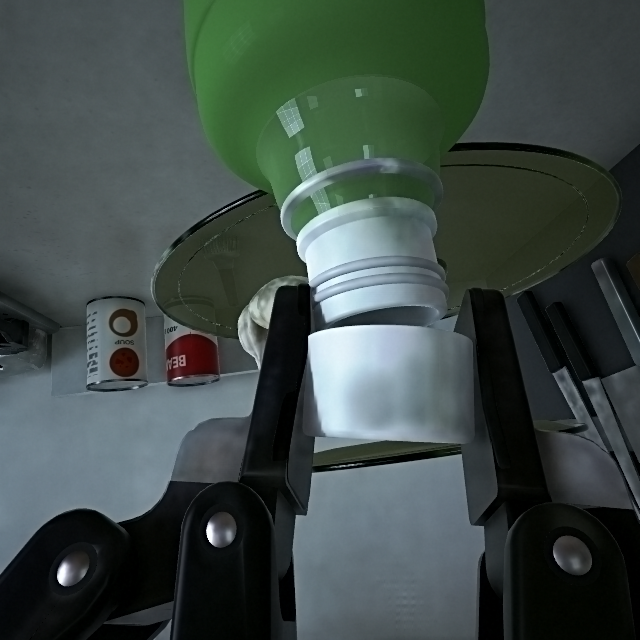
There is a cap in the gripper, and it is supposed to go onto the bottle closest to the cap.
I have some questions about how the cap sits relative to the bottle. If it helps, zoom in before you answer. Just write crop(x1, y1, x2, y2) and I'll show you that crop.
crop(290, 230, 550, 490)
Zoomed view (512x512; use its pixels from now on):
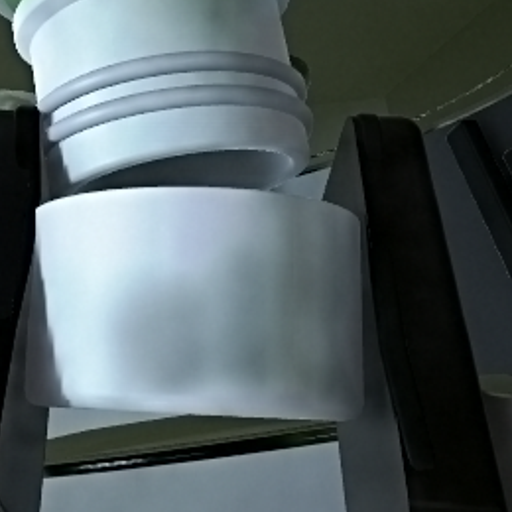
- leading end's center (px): (190, 224)
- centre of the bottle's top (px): (180, 188)
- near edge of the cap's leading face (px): (183, 185)
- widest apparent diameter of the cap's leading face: 329 px
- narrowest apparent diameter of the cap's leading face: 66 px
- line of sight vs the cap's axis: 78.5°
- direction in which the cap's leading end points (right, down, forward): [0.05, -0.97, 0.25]
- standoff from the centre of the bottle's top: 4.6 mm
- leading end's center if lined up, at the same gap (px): (188, 233)
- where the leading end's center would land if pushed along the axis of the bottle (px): (181, 177)
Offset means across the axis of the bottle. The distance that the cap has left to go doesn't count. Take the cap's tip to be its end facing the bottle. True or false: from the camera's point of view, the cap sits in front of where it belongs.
True
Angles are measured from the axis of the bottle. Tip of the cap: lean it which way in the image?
Left
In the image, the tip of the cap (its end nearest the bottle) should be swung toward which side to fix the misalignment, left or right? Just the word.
left
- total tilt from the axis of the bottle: 10.9°
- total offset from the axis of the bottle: 4.3 mm
